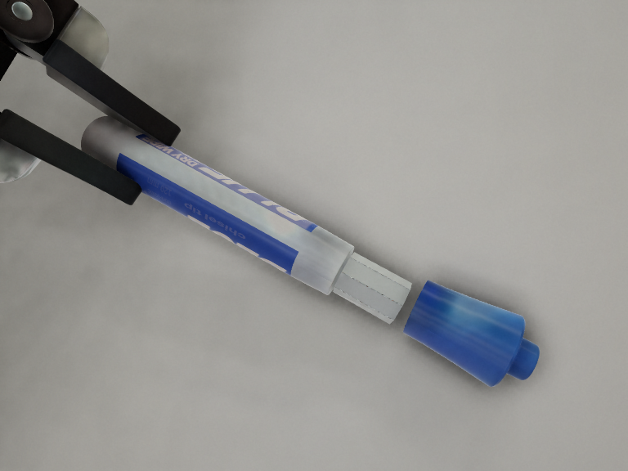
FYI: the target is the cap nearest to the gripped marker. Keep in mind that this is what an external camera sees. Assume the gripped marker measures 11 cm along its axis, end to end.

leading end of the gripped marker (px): (400, 303)
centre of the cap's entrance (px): (415, 306)
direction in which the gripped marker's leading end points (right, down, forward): [0.86, 0.47, -0.20]
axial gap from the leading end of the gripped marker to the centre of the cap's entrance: 4 mm
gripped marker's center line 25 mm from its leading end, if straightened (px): (324, 265)
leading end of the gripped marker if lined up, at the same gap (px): (402, 299)
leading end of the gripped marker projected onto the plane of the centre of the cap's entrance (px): (414, 310)

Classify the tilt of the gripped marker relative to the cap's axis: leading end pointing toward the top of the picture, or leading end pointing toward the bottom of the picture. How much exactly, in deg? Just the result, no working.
2° down

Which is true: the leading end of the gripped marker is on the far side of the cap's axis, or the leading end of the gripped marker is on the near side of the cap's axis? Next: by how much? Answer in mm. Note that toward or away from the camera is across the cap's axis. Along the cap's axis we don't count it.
Hard to tell from this view: probably between 12 mm to the near side and 11 mm to the far side. A closer look or another angle would help.

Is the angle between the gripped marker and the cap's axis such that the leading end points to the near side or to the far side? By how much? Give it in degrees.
11° to the far side

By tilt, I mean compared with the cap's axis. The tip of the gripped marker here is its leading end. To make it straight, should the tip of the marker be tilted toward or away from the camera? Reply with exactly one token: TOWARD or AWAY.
TOWARD
